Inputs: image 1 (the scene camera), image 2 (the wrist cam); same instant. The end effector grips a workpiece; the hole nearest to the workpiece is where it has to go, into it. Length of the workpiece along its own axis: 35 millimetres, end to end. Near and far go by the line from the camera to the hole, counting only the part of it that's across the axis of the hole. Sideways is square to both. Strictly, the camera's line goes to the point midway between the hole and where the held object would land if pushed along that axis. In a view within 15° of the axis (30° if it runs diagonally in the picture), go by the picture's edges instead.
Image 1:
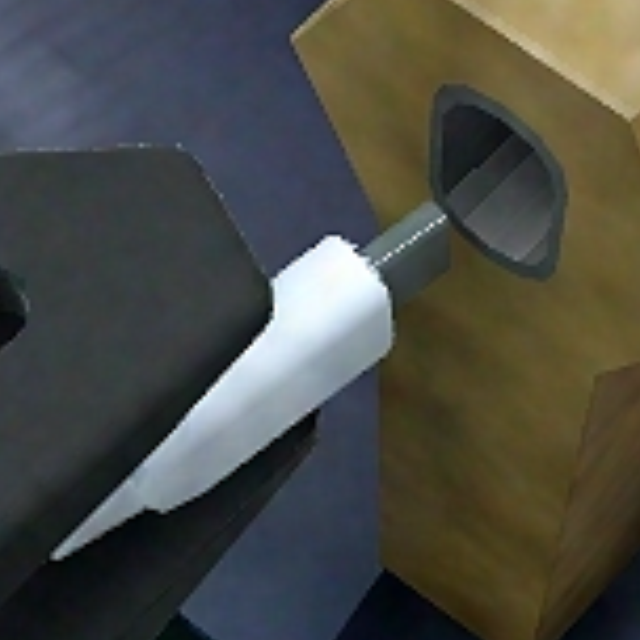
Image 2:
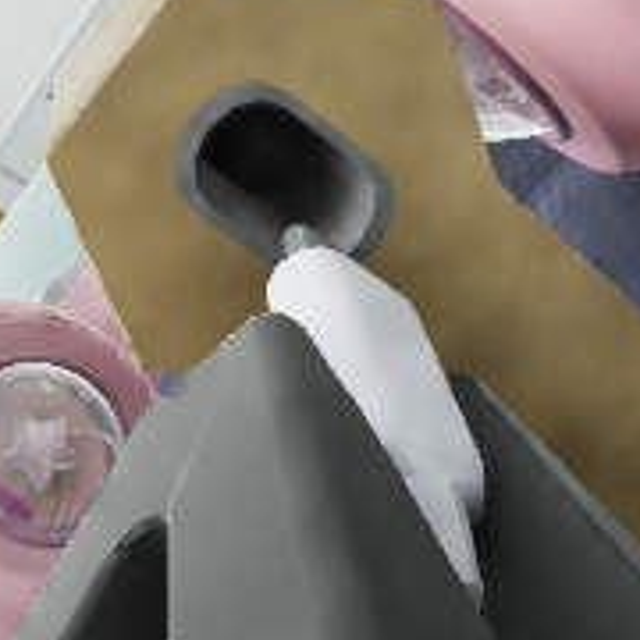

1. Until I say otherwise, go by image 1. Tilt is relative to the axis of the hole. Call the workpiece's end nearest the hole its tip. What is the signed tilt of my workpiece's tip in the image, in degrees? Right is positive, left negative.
8°
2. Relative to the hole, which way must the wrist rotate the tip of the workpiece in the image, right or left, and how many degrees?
Left, 8 degrees
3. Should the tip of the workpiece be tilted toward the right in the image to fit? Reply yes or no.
no
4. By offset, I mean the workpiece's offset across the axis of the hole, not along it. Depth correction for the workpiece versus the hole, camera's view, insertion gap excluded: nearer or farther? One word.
nearer
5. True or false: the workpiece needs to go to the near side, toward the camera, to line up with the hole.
True
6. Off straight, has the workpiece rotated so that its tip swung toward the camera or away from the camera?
Toward the camera
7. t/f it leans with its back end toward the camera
false
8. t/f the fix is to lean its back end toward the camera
true
